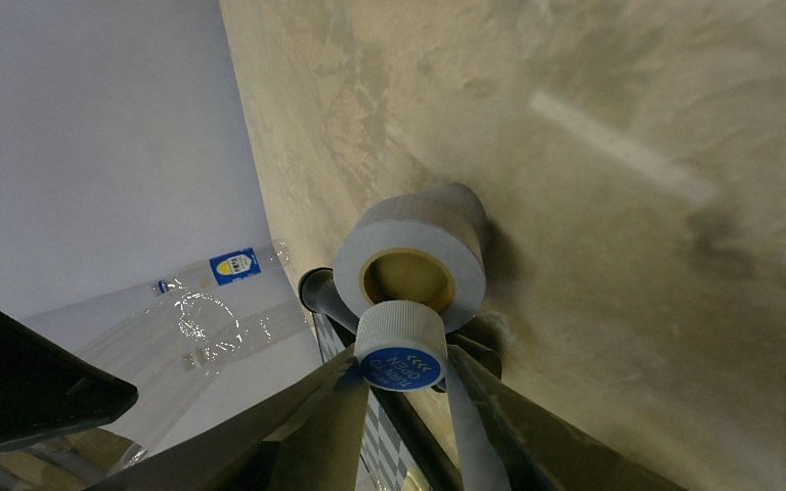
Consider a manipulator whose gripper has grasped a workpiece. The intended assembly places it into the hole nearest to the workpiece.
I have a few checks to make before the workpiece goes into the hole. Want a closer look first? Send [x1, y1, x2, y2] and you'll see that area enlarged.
[330, 230, 510, 410]
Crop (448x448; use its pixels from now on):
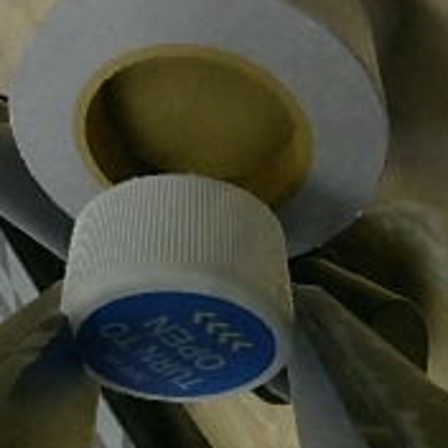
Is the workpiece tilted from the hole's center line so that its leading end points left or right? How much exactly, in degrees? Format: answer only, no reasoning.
8° left
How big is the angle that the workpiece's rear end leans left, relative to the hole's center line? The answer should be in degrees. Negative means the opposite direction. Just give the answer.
-8
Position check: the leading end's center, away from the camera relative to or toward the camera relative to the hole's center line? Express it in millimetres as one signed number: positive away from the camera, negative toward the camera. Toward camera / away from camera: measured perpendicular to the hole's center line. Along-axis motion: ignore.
11.6
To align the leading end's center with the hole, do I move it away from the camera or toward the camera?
Toward
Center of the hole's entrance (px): (188, 145)
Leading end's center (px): (177, 244)
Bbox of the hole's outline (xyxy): [84, 55, 298, 220]
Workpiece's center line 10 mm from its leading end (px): (176, 309)
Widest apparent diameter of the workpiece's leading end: 210 px
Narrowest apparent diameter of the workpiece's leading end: 131 px
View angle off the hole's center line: 43°
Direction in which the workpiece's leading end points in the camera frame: [0.05, -0.58, 0.81]
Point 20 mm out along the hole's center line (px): (164, 259)
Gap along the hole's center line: 8.2 mm
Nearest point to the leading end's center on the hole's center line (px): (180, 186)
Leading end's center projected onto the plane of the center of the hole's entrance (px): (186, 201)
